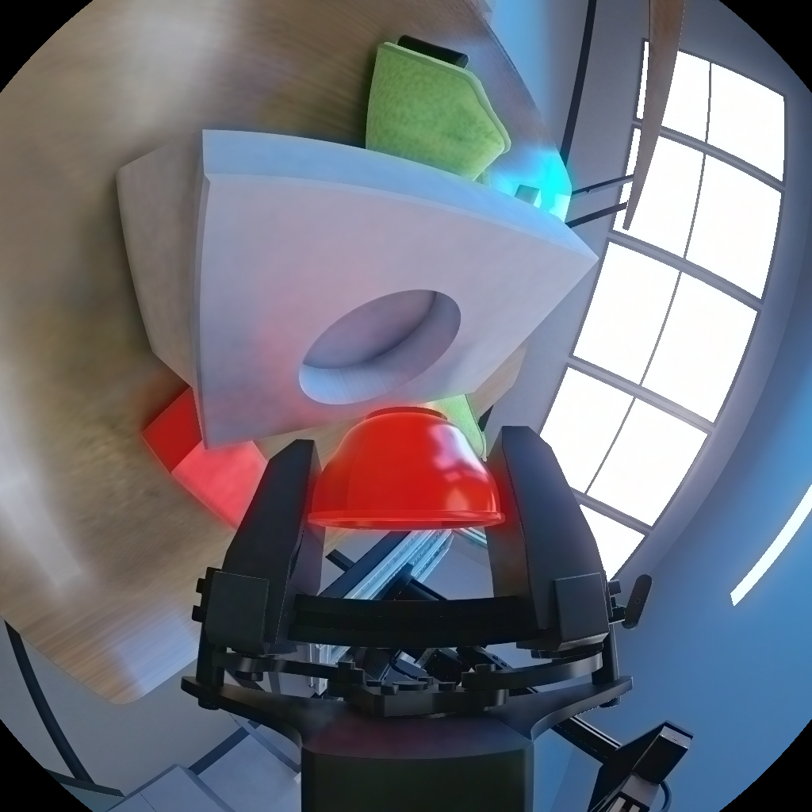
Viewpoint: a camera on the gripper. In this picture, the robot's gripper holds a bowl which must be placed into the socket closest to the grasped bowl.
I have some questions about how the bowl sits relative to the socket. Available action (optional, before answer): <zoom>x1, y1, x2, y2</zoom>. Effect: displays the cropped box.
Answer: <zoom>230, 240, 580, 590</zoom>
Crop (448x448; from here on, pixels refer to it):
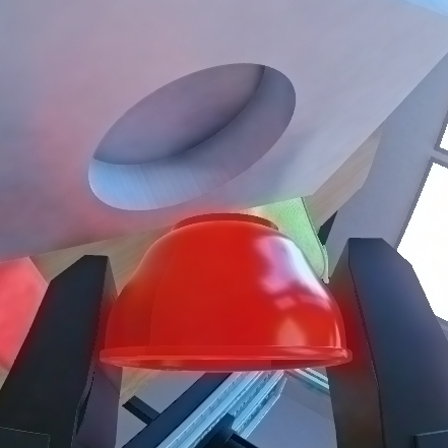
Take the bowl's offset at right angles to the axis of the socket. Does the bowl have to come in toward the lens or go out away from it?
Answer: in
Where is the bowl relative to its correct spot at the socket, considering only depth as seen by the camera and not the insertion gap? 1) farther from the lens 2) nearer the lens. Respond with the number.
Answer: 1
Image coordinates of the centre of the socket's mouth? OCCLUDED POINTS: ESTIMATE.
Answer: (197, 147)
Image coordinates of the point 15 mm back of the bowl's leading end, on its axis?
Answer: (225, 306)
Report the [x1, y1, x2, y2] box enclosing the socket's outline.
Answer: [88, 63, 295, 210]
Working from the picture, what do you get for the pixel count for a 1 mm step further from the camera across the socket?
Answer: 2.9
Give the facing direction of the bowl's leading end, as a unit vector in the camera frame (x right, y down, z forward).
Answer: [0.00, -0.92, 0.38]
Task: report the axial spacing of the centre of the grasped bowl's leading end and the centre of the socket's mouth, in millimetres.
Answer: 10
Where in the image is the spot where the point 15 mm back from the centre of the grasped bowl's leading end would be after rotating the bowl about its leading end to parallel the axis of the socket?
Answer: (258, 298)
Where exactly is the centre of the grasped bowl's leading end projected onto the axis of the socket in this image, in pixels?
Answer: (221, 193)
